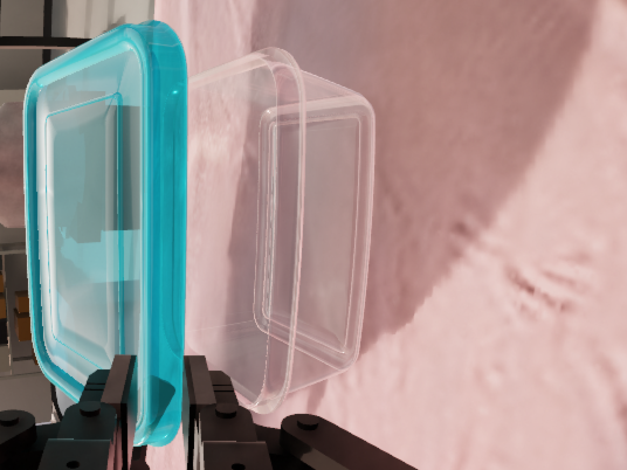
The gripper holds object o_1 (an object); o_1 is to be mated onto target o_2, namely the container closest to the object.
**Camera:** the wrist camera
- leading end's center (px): [97, 233]
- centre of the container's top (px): [207, 227]
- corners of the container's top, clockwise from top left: [162, 86], [279, 41], [263, 427], [161, 346]
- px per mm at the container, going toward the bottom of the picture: 2.4
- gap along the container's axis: 47 mm
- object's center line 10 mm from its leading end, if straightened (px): [71, 234]
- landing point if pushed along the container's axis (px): [209, 229]
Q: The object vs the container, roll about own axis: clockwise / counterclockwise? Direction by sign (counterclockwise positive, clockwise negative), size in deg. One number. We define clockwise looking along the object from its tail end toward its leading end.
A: 0
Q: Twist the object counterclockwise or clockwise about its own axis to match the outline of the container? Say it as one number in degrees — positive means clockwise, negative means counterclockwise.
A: 0
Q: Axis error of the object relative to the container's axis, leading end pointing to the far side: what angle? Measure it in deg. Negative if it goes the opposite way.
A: 13
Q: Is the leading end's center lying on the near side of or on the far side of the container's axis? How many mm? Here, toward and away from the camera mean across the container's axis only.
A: 1 mm to the near side
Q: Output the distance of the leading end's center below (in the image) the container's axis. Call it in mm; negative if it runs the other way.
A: 1
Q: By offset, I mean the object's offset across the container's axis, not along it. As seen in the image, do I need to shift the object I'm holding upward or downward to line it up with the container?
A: upward
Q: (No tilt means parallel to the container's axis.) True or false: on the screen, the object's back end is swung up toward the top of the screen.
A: False
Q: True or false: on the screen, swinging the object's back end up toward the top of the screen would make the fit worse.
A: False
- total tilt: 13 deg
